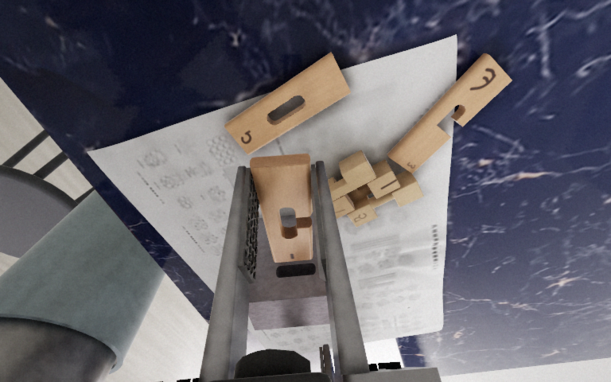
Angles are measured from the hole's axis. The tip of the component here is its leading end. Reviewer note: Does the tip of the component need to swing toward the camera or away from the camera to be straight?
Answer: The tip needs to swing 10° toward the camera.
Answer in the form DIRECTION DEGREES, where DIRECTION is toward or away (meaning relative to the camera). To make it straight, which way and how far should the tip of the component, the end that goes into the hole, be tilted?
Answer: toward 10
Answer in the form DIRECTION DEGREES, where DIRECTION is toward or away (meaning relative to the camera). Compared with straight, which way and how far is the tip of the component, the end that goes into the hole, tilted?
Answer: away 10
